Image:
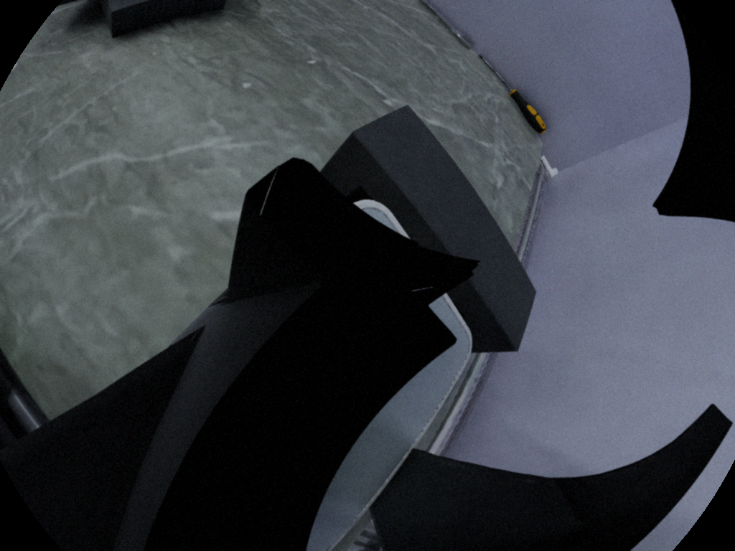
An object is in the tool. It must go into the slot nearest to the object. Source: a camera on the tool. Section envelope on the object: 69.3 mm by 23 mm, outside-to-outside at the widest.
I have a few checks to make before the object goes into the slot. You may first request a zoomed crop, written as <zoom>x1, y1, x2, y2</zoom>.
<zoom>210, 80, 550, 420</zoom>
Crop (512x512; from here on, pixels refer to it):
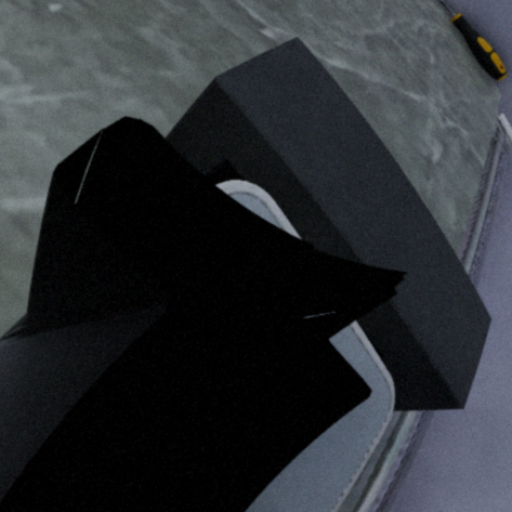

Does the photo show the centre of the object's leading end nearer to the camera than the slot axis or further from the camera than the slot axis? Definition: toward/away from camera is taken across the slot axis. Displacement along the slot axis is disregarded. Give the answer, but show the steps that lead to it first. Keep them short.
Leading end at [305, 298], slot at [283, 274]
Gap along the axis ≈ 15.4 mm
Pushed straight in, it lands at [334, 256]
Its miss has a component of 45.2 px nearer to the camera
Scale that way ≈ 2.44 px/mm
Offset = 45.2 / 2.44 = 18.5 mm
Answer: nearer

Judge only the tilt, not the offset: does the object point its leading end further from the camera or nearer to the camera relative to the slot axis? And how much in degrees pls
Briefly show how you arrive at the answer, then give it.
Leading end at [305, 298]
10 mm back along its center line: [281, 332]
If it were straight, that would be at [282, 329]
The difference has a component of 3.1 px further from the camera
At about 2.43 px/mm, that's 3.1 / 2.43 = 1.3 mm
Its back end leans asin(1.3 / 10) = 7° that way, so its leading end points nearer to the camera
Answer: nearer, 7 degrees

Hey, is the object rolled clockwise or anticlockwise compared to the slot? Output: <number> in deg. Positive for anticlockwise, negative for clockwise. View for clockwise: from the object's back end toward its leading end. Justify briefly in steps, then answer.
Across its leading end, its midline runs from [224, 190] to [362, 379]
Matched to the slot, that would run from [211, 197] to [378, 381]
So it's rolled about 10° clockwise
Answer: -10

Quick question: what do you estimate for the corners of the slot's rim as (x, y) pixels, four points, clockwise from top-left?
[180, 193], [222, 154], [384, 357], [326, 364]

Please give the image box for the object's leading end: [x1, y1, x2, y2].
[195, 177, 398, 385]

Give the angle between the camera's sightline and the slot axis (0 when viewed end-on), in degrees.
53 degrees

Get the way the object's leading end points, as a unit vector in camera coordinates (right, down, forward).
[0.58, -0.71, 0.40]
